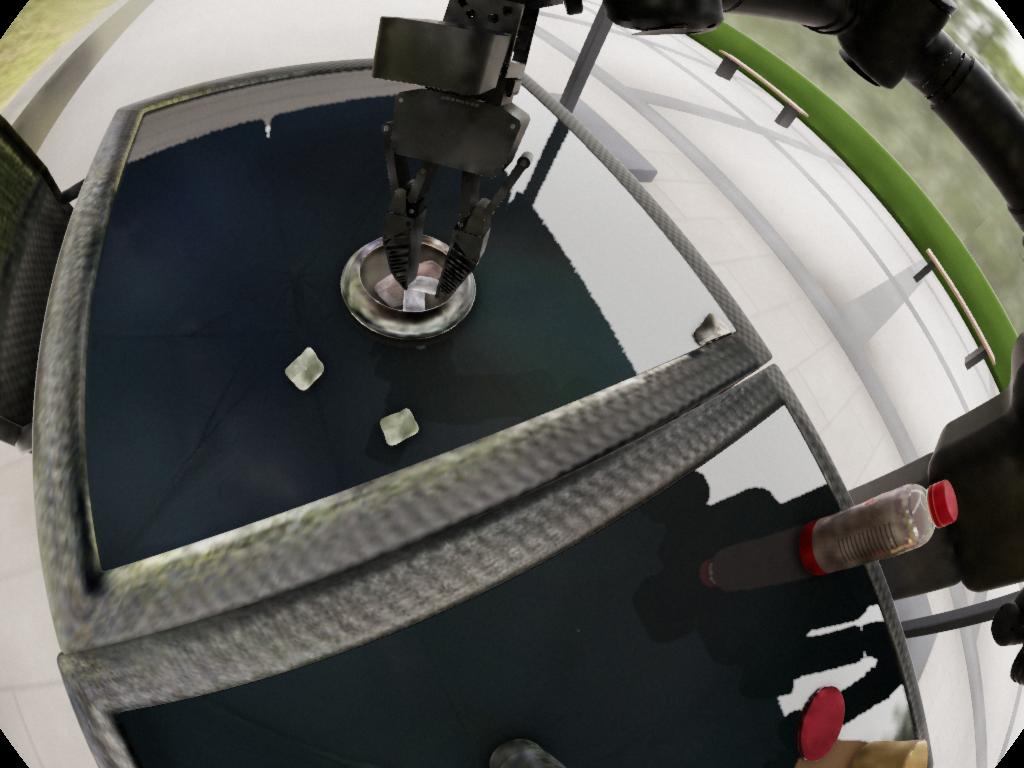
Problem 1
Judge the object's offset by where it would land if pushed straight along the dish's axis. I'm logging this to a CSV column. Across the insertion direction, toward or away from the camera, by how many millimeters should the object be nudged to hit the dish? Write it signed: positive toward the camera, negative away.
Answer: -25.0

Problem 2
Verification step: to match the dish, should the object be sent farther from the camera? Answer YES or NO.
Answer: YES

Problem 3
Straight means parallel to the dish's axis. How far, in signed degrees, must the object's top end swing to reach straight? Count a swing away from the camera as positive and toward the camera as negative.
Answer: -26°

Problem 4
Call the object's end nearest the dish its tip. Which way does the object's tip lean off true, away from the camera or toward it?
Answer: Toward

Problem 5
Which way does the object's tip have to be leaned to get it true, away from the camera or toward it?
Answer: Away

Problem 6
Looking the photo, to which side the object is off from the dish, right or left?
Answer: Right

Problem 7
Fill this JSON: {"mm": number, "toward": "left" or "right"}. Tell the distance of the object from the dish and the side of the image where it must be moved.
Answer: {"mm": 15.2, "toward": "left"}

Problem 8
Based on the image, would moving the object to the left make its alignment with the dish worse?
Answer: No
